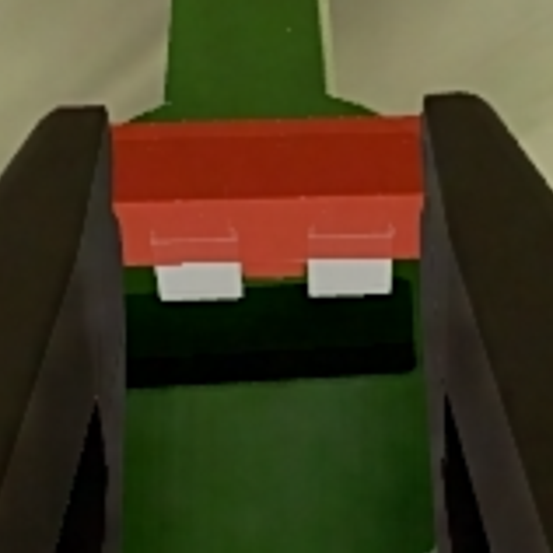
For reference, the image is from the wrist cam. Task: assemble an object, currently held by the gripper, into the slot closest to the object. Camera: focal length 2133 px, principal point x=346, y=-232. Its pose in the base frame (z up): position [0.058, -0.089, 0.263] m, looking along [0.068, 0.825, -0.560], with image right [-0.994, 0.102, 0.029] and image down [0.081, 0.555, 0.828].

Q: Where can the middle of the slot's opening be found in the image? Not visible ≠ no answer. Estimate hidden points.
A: x=245, y=333

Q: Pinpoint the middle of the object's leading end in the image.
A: x=275, y=292

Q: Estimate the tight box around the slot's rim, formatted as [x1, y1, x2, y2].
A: [77, 277, 415, 391]

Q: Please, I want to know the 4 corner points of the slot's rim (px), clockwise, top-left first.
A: x=81, y=296, x=411, y=277, x=415, y=372, x=77, y=391

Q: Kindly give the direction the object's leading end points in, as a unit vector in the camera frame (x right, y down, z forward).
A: [-0.01, 0.56, 0.83]

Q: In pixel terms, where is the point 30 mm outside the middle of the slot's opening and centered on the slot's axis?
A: x=172, y=120

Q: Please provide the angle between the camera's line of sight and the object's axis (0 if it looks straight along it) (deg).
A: 20°

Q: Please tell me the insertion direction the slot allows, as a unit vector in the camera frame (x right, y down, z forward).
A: [0.08, 0.56, 0.83]

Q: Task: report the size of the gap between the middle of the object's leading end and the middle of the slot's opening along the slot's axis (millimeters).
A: 1.1 mm

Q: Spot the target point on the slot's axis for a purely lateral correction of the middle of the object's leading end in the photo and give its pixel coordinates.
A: x=243, y=327

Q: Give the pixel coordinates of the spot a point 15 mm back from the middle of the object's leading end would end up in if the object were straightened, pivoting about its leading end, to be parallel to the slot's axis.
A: x=246, y=193

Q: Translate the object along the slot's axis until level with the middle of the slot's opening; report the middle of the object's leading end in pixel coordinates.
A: x=277, y=299

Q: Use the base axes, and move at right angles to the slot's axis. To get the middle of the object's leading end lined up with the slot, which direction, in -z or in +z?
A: +z

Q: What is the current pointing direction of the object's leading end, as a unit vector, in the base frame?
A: [0.11, 0.99, 0.00]

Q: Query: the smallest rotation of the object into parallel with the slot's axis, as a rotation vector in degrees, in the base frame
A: [0, 0, 5]

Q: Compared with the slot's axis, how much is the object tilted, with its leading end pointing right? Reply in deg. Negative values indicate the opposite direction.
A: -5

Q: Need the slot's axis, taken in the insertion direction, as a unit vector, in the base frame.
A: [0.02, 1.00, 0.00]

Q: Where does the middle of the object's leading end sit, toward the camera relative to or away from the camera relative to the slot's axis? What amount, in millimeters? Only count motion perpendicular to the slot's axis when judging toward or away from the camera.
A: Away, 1.4 mm

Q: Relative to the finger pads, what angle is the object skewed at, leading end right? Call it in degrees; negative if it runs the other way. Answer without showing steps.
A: 0
